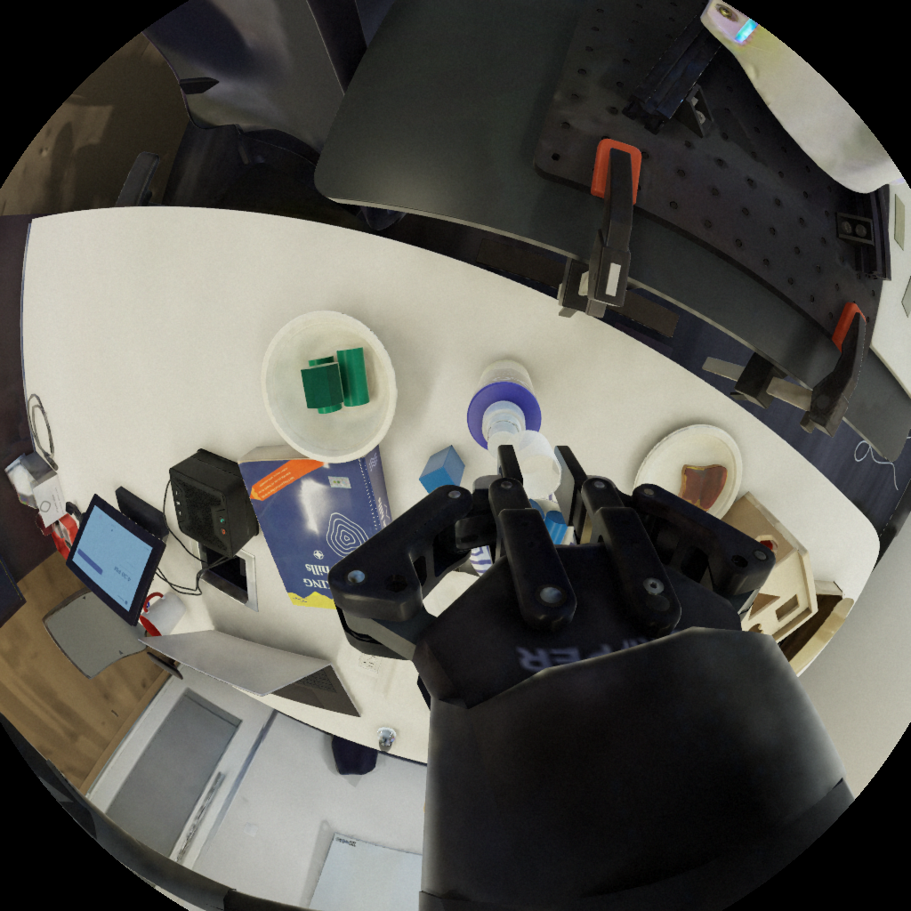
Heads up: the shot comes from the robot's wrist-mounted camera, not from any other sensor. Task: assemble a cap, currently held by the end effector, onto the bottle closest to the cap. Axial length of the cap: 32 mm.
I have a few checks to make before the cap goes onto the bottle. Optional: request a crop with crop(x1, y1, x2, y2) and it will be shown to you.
crop(450, 390, 600, 540)
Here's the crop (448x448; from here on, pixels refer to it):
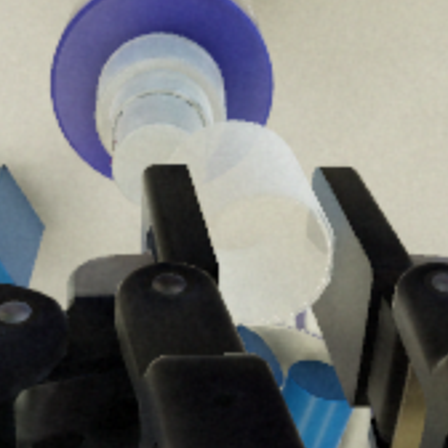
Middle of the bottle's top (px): (158, 168)
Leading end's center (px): (231, 188)
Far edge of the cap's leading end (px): (232, 254)
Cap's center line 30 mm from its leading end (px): (263, 257)
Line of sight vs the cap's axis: 22 deg
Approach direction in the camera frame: [0.14, -0.38, 0.92]
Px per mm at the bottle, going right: 5.5
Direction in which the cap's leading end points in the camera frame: [0.03, -0.34, 0.94]
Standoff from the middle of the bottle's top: 10.5 mm
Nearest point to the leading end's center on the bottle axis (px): (157, 189)
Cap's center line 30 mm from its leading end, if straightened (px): (239, 264)
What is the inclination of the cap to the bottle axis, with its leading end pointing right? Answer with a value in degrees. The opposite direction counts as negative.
-7
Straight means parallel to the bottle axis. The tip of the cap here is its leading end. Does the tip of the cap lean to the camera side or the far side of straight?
It leans to the far side, by 2°.
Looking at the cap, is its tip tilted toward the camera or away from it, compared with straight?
away
